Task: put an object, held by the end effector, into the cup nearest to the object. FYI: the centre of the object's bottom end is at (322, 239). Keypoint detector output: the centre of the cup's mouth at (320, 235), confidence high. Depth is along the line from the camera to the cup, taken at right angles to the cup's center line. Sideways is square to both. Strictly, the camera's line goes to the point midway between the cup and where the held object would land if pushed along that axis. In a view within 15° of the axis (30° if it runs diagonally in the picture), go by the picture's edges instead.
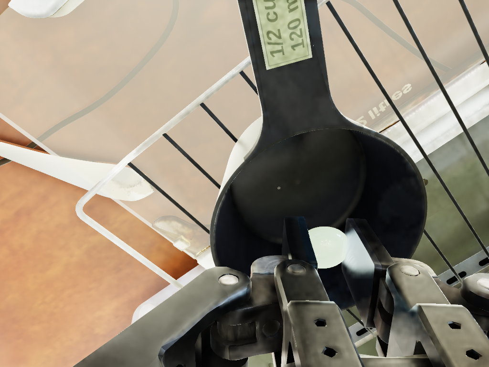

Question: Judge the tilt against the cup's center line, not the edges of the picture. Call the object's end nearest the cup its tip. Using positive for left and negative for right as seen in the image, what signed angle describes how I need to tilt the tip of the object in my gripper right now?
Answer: 11°
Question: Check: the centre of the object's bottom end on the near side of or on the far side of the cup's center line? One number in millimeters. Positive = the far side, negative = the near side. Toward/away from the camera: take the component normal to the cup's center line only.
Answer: -0.9
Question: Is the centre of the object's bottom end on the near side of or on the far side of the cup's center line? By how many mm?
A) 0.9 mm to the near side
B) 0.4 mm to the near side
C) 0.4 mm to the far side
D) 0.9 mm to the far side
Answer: A
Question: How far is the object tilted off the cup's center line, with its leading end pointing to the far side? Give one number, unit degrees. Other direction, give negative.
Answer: -4
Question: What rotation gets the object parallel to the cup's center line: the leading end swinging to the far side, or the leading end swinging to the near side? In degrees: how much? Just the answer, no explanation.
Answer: 4 degrees to the far side
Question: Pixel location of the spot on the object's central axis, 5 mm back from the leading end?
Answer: (323, 250)
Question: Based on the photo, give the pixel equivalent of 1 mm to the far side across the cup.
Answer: 1.9
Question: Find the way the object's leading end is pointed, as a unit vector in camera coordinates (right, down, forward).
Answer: [0.00, -0.67, 0.74]
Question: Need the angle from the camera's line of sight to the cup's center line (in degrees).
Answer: 44
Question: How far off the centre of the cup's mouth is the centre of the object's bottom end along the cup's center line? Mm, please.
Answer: 3.1 mm
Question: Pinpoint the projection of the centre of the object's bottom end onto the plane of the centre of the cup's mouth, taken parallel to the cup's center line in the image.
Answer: (319, 234)
